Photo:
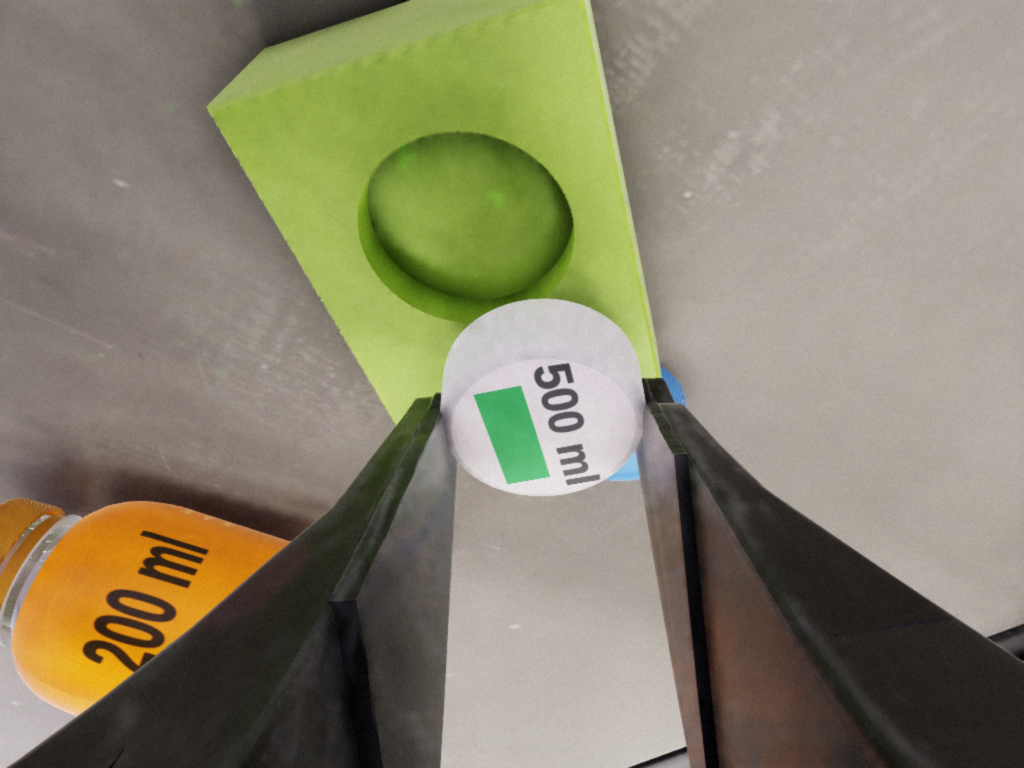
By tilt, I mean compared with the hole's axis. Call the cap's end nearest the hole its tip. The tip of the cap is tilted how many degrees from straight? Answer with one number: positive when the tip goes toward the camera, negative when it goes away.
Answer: -5°
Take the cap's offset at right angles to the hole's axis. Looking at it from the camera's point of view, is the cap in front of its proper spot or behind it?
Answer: behind
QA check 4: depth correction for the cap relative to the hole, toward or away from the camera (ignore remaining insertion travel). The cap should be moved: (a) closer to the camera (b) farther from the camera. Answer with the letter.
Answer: a
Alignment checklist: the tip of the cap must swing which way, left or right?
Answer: right
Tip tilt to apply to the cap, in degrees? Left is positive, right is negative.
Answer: -3°
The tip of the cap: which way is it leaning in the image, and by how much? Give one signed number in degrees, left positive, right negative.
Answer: 3°
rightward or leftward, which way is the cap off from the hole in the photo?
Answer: rightward
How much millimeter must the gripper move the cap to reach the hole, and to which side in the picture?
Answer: 15.1 mm to the left
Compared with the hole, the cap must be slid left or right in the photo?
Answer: Left
